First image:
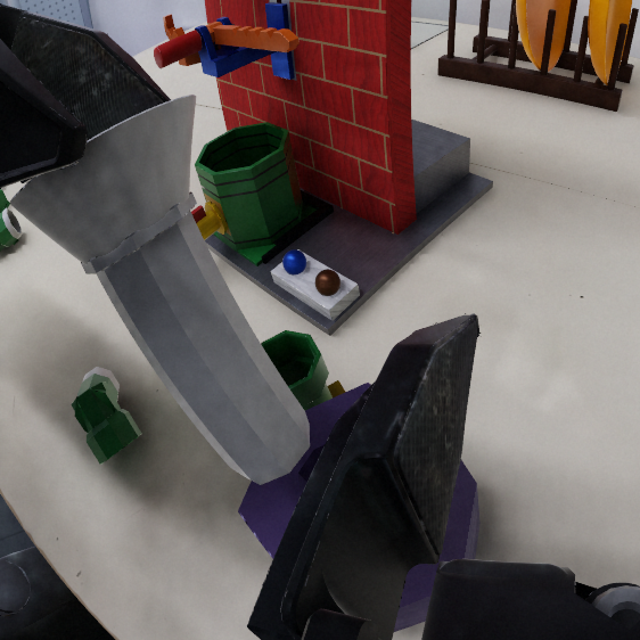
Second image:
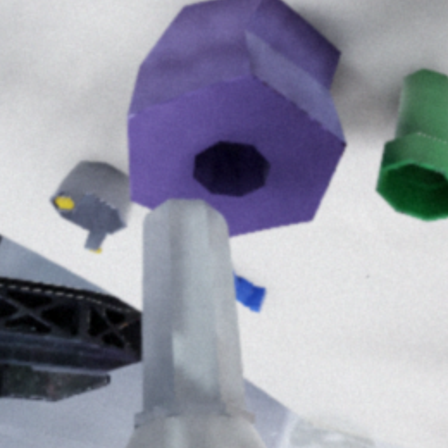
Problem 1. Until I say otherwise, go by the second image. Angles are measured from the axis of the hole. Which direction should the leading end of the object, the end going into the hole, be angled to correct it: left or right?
right
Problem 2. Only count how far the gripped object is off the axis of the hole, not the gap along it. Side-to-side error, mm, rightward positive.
-13.5 mm
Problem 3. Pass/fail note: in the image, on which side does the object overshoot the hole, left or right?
Left
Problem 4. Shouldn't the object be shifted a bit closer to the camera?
No
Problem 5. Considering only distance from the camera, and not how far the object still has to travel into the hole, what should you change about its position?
Move it farther from the camera
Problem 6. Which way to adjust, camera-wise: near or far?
Far.
